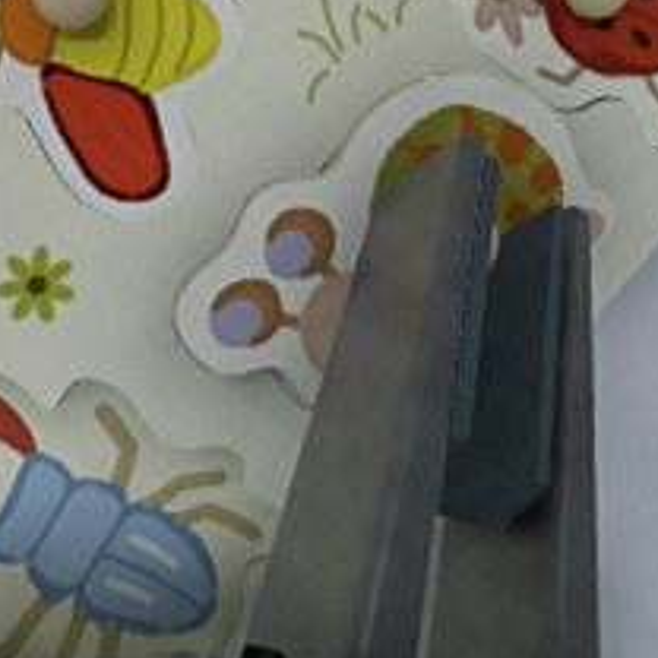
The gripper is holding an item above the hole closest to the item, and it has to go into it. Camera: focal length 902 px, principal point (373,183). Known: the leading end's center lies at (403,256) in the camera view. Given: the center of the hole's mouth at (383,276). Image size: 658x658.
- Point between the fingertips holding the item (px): (480,209)
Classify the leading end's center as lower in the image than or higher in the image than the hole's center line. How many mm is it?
Higher, 1.3 mm
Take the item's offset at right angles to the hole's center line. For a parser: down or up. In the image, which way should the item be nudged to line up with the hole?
down
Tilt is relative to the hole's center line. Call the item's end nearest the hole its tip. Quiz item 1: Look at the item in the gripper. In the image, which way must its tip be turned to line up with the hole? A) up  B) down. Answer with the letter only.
B
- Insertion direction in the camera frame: [-0.17, 0.21, 0.96]
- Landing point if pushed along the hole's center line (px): (383,269)
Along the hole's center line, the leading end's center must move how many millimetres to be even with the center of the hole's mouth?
Can't tell exactly when looking along the axis: about 3 to 20 mm. A side view would help.
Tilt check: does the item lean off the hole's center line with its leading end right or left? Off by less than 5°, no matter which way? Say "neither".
Left
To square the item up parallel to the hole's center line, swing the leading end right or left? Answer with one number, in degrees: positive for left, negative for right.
-11
